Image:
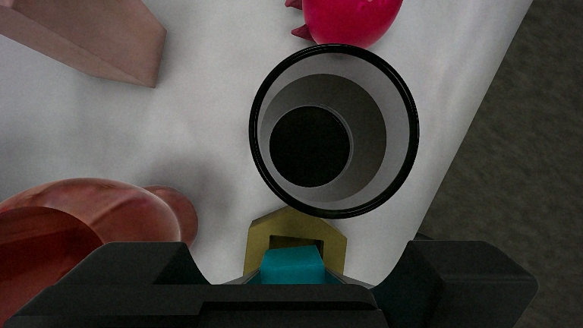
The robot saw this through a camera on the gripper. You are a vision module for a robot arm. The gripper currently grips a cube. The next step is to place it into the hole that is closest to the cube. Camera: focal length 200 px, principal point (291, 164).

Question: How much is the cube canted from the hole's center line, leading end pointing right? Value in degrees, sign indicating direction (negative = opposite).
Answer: 1

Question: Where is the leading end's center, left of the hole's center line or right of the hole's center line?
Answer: Left

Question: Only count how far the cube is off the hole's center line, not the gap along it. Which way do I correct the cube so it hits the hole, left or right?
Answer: right

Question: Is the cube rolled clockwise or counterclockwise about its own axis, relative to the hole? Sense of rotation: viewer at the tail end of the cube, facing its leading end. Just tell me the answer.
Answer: Counterclockwise

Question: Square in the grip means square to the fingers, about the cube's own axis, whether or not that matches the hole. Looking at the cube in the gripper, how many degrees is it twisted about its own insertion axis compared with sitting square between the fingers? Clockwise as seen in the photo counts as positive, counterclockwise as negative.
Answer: -5°

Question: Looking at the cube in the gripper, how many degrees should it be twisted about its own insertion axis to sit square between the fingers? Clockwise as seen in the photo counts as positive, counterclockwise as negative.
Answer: 5°

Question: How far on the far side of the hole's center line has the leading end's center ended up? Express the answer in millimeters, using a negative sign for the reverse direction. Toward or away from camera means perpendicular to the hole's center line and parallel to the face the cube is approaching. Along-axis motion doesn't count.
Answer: 4.5

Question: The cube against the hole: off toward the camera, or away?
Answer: away

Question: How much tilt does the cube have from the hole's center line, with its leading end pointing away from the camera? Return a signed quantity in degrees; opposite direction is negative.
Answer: 4

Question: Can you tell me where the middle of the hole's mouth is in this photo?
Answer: (295, 262)

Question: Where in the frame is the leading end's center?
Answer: (293, 270)

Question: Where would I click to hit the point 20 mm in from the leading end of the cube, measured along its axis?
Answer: (295, 282)

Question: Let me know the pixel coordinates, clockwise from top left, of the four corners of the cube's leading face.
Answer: (265, 249), (318, 244), (322, 291), (268, 297)

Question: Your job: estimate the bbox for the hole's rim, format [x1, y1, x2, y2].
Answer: [263, 234, 326, 290]

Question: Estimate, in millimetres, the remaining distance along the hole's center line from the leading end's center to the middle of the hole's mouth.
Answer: 3.4 mm

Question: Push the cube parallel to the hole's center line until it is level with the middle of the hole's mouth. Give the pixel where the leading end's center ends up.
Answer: (293, 268)

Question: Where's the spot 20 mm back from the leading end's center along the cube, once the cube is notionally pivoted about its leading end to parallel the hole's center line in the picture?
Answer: (295, 284)
